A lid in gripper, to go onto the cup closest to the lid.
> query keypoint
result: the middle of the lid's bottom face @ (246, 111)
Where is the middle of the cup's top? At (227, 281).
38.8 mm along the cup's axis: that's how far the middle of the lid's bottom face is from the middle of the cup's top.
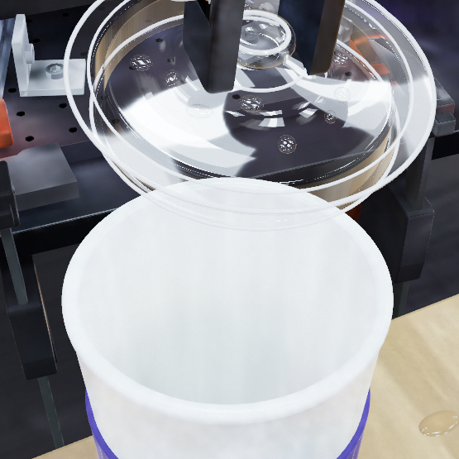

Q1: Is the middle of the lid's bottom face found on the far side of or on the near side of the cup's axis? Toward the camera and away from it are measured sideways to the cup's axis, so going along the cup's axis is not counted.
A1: Far side
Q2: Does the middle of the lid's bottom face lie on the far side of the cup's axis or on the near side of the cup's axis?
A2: Far side
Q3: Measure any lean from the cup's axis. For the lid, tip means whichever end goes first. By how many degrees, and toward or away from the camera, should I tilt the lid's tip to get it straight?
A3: 8 degrees, toward the camera.
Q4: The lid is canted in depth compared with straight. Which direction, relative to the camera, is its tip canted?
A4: Away from the camera
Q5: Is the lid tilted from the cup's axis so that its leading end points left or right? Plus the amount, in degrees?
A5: Left, 5 deg
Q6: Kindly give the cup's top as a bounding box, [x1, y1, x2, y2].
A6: [61, 176, 394, 417]
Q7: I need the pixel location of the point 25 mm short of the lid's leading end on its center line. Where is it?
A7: (257, 38)
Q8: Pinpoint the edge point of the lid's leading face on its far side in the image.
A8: (247, 13)
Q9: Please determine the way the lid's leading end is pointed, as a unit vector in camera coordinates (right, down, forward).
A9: [-0.10, 0.65, 0.76]
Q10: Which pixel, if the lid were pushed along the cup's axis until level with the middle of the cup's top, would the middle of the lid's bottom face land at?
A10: (244, 219)
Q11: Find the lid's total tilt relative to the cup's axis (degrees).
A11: 10 deg
